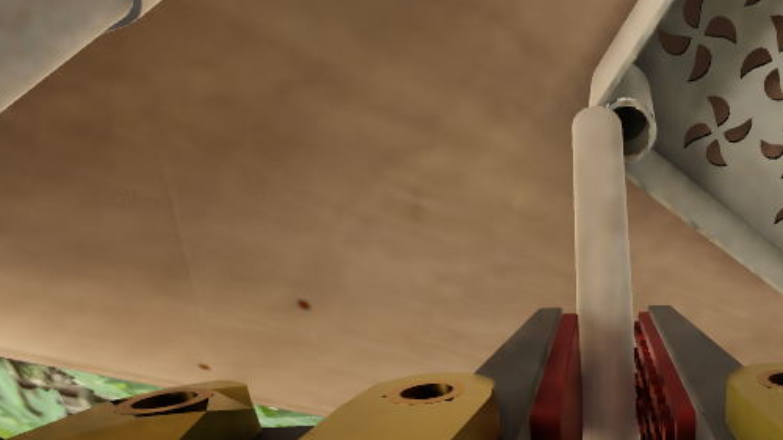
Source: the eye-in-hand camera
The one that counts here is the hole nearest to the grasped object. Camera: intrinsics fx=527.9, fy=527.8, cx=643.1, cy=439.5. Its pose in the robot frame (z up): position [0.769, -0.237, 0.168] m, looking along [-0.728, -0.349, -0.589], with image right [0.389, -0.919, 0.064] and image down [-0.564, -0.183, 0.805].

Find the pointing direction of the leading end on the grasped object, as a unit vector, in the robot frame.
[0.31, 0.13, -0.94]
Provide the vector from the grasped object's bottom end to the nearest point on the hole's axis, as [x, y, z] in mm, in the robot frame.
[-1.6, -8.6, 0.0]
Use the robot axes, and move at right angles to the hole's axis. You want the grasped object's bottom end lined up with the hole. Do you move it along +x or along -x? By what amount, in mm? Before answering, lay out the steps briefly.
Move right ≈ 7.2 mm, along [0.41, -0.91, 0.00]
Move farther from the camera ≈ 4.9 mm, along [-0.91, -0.41, 0.00]
x: 7.2 × 0.41 + 4.9 × -0.91 = -1.5 mm
So: -x, 1.5 mm
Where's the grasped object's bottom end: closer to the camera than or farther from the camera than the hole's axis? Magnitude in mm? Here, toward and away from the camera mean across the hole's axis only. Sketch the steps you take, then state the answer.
Leading end at (597, 126), hole at (625, 132)
Gap along the axis ≈ 7.6 mm
Pushed straight in, it lands at (596, 113)
Its miss has a component of 20.5 px closer to the camera
Scale that way ≈ 4.15 px/mm
Offset = 20.5 / 4.15 = 4.9 mm
So: closer, 4.9 mm
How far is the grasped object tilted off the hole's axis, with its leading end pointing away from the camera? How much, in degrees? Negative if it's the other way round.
-20
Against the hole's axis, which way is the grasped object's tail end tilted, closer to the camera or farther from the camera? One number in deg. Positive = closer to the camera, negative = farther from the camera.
-20
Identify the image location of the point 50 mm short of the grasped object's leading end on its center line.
(604, 305)
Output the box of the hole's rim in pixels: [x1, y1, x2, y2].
[602, 106, 649, 156]
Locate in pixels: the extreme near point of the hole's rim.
(624, 106)
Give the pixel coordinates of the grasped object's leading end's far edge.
(599, 147)
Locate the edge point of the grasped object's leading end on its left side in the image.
(572, 128)
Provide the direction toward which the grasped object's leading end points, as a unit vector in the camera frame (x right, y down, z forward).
[-0.06, -0.96, 0.29]
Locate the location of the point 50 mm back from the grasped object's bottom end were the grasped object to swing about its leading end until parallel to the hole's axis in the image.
(600, 246)
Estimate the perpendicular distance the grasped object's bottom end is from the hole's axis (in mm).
8.8 mm
